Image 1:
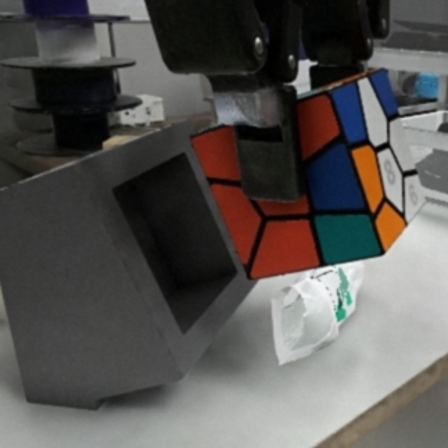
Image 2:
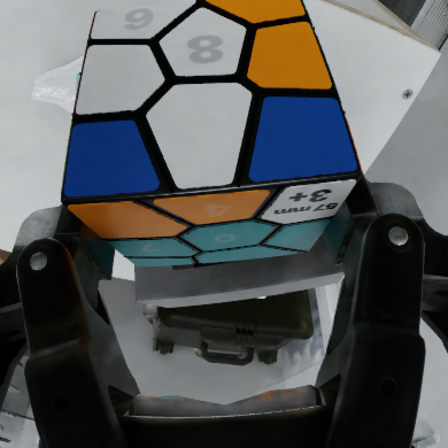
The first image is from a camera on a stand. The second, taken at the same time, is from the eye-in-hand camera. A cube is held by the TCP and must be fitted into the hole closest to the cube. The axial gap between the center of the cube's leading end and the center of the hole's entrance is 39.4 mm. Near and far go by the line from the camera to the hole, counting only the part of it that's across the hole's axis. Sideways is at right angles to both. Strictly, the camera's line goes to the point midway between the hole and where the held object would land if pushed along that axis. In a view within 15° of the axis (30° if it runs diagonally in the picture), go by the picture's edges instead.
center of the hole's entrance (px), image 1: [184, 237]
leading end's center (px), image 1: [256, 188]
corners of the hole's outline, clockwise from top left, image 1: [111, 189], [184, 151], [238, 273], [183, 336]
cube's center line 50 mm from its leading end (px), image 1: [367, 159]
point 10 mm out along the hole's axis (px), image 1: [204, 231]
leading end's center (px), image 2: [215, 182]
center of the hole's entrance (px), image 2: [232, 194]
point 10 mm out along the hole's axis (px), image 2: [228, 186]
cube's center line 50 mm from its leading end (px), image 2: [203, 91]
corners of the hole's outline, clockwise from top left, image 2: [166, 150], [286, 124], [313, 247], [172, 270]
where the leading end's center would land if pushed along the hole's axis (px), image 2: [236, 216]
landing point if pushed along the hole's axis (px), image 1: [173, 214]
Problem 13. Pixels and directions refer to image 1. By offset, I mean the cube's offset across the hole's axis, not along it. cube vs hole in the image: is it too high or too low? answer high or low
high
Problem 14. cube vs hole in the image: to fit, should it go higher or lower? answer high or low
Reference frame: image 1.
low
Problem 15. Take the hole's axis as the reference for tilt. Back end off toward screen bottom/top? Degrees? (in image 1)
Toward screen bottom, 2°
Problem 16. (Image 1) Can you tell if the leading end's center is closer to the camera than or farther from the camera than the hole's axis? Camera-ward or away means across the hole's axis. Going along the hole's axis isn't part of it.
closer
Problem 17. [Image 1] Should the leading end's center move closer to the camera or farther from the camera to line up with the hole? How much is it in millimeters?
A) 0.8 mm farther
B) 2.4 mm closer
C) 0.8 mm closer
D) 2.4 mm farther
D
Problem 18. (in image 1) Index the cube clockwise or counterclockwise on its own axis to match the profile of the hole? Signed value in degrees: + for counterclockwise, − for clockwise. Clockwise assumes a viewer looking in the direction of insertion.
1
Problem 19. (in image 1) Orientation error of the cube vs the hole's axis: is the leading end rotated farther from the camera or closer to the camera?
farther
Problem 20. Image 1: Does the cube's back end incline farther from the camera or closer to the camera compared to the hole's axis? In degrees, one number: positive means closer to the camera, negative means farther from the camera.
10
